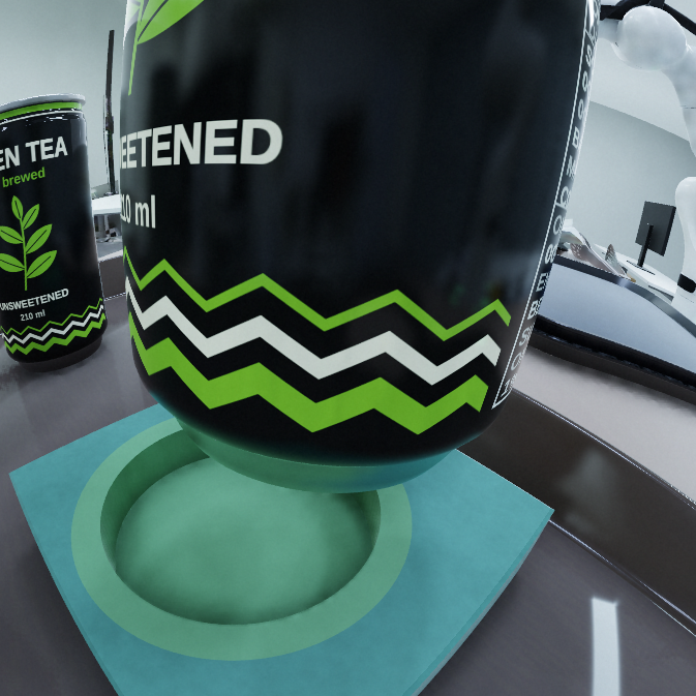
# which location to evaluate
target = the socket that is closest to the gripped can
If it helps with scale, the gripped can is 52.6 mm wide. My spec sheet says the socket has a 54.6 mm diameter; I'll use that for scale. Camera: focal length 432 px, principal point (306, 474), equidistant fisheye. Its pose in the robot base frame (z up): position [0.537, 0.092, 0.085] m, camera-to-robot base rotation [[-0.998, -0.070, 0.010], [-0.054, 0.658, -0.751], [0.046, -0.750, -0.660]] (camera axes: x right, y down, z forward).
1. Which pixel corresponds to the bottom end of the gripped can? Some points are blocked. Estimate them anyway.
(317, 397)
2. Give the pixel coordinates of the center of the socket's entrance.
(238, 498)
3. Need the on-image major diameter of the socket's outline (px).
281 px
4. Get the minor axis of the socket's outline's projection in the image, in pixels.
205 px
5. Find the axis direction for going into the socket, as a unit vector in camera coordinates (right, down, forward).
[-0.05, 0.75, 0.66]
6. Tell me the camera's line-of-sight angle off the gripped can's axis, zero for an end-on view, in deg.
59 degrees
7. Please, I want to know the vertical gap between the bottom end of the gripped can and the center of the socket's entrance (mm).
24 mm
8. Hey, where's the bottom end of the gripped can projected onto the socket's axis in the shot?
(230, 388)
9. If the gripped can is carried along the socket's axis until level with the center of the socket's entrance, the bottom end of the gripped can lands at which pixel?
(309, 508)
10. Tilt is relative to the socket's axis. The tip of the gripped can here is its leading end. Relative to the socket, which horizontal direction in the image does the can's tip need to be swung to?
Right
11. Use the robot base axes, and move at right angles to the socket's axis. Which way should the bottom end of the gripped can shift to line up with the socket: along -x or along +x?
+x
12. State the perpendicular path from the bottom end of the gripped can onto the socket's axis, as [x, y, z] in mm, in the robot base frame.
[13.7, -1.2, 0.0]
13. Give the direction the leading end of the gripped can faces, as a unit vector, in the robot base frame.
[0.04, 0.01, -1.00]
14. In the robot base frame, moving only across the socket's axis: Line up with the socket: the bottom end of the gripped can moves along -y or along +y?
-y
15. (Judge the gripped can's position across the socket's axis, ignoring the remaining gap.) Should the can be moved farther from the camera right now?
Yes
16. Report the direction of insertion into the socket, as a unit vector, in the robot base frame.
[0.00, 0.00, -1.00]
